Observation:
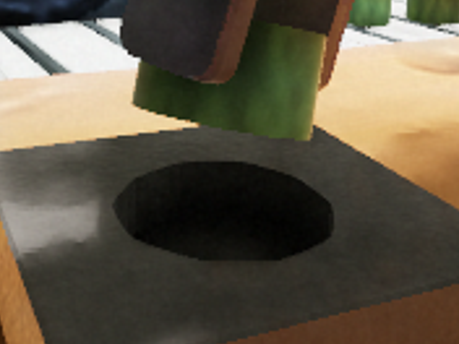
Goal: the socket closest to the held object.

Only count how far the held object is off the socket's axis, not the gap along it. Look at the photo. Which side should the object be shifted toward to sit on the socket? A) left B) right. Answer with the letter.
B
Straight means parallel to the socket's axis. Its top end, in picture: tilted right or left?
right
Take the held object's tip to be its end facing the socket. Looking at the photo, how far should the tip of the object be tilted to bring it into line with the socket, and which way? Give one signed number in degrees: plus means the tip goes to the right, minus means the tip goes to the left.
7.7°
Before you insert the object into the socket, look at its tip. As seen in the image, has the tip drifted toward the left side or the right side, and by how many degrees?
The left side, 7.7 degrees
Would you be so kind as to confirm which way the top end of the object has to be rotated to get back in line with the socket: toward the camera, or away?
Toward
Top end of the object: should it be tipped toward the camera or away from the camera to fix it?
toward
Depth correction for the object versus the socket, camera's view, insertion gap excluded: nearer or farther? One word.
nearer
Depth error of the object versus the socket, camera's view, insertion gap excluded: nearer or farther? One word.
farther
